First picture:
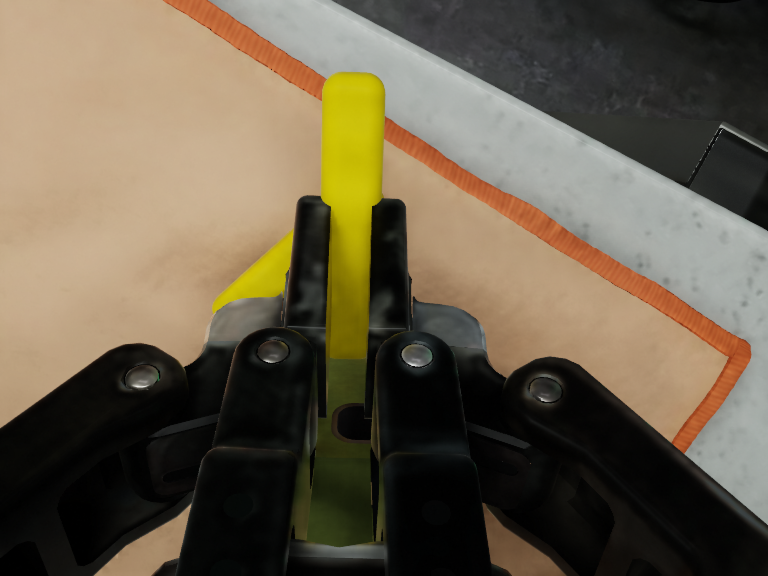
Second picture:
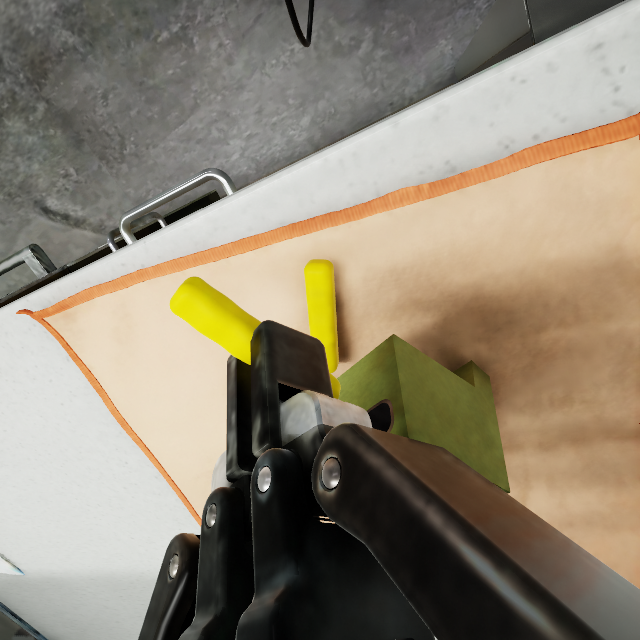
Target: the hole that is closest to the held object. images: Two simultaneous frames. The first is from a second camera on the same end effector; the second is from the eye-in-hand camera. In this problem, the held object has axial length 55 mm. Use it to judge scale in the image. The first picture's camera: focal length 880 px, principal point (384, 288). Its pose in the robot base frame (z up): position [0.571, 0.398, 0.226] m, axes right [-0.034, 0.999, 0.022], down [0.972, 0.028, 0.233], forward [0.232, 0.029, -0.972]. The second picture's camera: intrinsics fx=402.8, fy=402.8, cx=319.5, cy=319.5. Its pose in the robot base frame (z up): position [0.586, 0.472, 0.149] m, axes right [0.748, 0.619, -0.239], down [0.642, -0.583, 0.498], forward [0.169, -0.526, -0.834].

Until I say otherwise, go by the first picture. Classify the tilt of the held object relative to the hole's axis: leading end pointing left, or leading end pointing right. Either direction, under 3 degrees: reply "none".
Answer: none
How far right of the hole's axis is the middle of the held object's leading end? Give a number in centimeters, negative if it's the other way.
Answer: -0.43
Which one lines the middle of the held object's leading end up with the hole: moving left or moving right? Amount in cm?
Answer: right, 0.43 cm
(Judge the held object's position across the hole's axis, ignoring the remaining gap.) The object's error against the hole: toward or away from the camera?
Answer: Away
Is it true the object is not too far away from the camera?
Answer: No
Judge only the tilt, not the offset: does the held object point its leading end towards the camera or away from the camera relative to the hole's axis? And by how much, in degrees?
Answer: towards, 10.3 degrees
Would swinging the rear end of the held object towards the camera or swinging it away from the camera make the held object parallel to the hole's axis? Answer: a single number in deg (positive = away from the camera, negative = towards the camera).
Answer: -10.3
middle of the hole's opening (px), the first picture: (366, 422)
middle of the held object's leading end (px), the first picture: (347, 355)
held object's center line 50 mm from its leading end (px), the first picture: (353, 101)
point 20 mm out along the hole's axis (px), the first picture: (370, 339)
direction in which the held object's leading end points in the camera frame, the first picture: [-0.04, 0.95, 0.32]
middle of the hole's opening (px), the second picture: (376, 422)
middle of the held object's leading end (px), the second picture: (332, 400)
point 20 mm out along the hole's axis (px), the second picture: (324, 395)
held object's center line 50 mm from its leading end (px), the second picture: (193, 300)
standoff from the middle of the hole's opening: 1.36 cm
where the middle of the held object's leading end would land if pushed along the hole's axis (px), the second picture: (365, 417)
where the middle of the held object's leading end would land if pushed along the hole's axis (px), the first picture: (346, 410)
